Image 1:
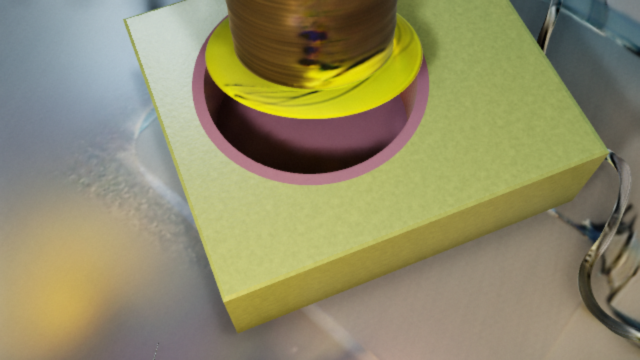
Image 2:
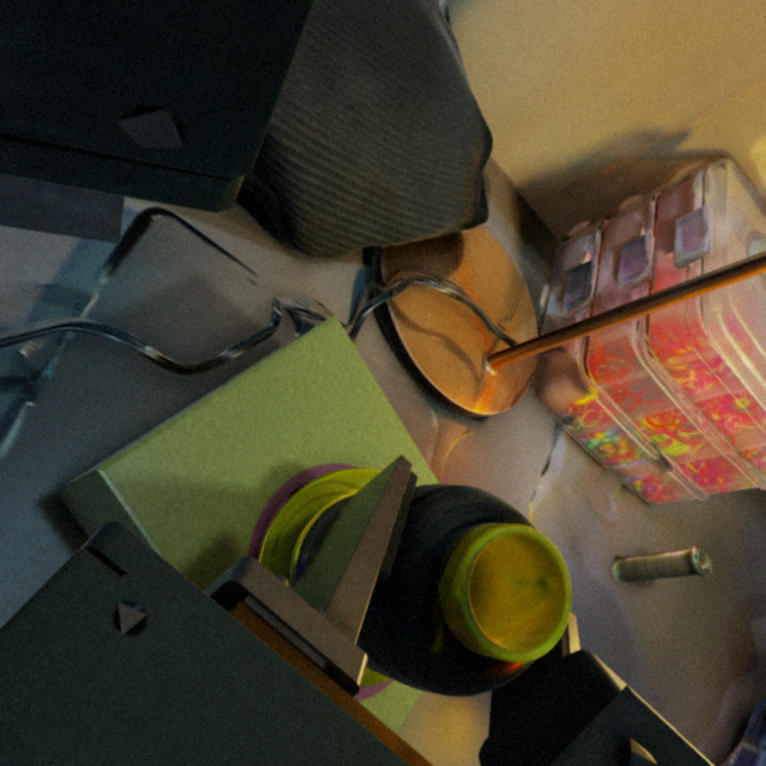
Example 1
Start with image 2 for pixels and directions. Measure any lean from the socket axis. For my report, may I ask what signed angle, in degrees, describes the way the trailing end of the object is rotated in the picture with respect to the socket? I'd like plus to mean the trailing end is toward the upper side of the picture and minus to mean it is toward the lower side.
-4°
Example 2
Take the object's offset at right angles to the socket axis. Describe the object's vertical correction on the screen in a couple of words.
Move it down
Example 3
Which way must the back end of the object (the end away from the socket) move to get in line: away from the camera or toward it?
Away from the camera
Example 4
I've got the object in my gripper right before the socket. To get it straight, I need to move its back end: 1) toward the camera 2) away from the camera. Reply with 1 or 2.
2
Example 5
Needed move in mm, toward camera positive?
-3 mm
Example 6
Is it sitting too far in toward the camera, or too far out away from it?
Too far in toward the camera
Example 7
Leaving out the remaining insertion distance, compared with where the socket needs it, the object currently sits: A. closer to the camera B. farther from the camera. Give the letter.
A
